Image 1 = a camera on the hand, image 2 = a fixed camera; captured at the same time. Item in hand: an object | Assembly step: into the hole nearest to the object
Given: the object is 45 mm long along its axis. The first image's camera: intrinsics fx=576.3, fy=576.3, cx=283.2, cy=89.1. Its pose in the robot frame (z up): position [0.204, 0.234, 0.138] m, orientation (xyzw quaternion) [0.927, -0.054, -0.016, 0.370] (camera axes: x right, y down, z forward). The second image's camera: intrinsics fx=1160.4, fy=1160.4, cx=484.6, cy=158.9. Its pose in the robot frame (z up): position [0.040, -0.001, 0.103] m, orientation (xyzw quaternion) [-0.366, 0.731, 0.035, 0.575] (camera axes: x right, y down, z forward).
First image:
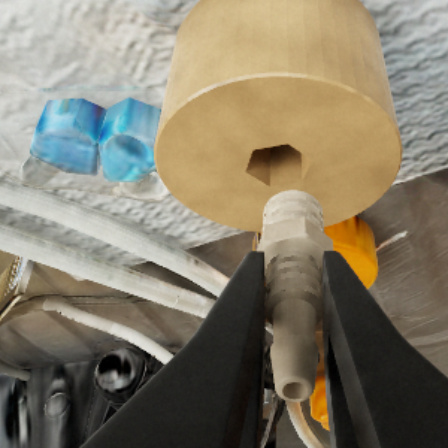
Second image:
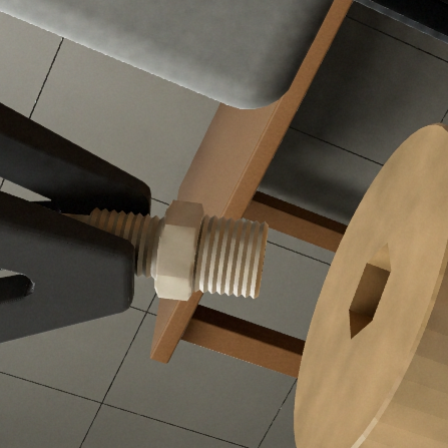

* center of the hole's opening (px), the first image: (278, 166)
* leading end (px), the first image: (293, 212)
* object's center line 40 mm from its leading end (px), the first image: (294, 366)
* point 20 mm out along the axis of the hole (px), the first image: (278, 234)
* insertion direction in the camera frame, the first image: [-0.01, -0.69, 0.73]
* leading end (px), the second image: (263, 260)
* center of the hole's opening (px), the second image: (369, 290)
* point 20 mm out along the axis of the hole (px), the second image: (261, 250)
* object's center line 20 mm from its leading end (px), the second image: (144, 245)
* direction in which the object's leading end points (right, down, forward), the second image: [0.98, 0.14, 0.16]
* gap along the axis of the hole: 17.8 mm
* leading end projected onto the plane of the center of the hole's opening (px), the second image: (357, 294)
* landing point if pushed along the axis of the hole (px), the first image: (291, 152)

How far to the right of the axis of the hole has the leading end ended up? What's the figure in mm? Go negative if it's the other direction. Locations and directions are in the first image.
+3.3

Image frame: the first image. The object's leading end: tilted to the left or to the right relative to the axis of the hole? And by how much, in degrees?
right, 1°

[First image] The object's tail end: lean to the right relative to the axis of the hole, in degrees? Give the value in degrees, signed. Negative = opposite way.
-1

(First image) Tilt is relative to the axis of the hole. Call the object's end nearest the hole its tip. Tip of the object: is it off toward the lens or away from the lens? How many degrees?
Away from the lens, 18°

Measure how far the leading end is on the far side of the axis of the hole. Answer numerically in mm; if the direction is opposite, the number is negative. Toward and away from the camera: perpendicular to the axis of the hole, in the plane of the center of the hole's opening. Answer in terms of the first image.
-5.3

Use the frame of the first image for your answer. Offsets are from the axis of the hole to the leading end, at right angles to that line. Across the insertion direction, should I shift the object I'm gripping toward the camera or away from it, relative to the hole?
I should shift it away from the camera.

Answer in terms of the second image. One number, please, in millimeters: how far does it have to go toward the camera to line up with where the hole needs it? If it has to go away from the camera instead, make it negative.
+6.1 mm

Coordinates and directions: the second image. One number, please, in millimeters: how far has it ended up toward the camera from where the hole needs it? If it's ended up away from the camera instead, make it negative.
-6.1 mm
